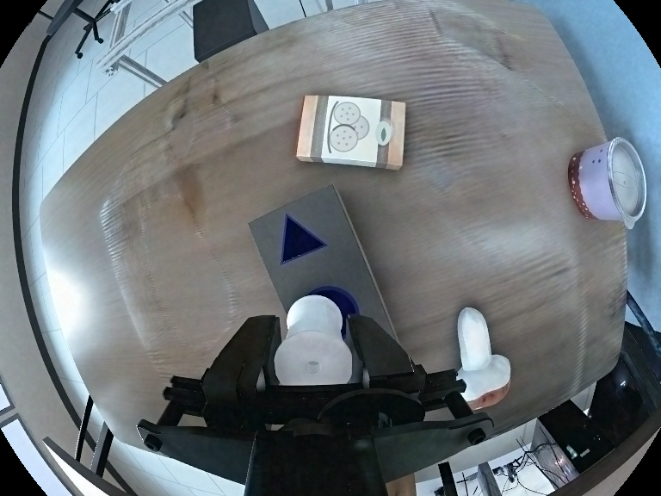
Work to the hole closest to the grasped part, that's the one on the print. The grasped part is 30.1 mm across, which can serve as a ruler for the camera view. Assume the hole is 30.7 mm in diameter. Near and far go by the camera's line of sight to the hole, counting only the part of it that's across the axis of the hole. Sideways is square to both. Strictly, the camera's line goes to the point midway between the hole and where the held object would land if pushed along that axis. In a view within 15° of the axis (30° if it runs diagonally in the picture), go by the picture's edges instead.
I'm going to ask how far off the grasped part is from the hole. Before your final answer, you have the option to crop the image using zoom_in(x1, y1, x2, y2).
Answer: zoom_in(240, 230, 400, 390)
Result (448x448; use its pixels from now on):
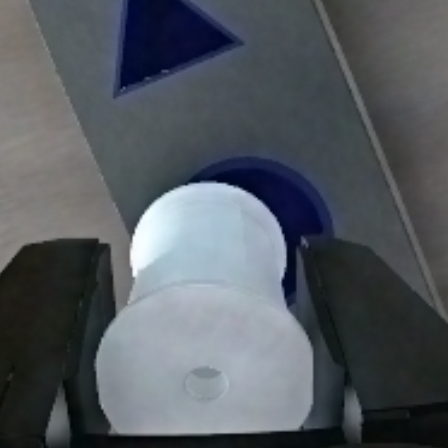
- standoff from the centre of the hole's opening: 12 mm
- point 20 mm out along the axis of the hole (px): (236, 274)
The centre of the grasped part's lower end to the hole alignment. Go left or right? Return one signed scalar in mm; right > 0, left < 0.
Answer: 6
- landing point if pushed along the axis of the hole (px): (218, 235)
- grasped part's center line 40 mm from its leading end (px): (206, 353)
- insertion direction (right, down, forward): [0.12, -0.09, 0.99]
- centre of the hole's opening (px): (249, 238)
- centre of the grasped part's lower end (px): (208, 255)
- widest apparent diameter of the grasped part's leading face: 153 px
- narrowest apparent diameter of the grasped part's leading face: 141 px
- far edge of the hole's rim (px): (223, 297)
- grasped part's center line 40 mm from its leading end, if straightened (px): (159, 350)
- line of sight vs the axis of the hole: 21.0°
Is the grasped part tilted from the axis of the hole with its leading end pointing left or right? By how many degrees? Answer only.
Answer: left, 9.0°
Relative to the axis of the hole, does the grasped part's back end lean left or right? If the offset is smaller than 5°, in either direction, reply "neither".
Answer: right
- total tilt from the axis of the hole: 9.7°
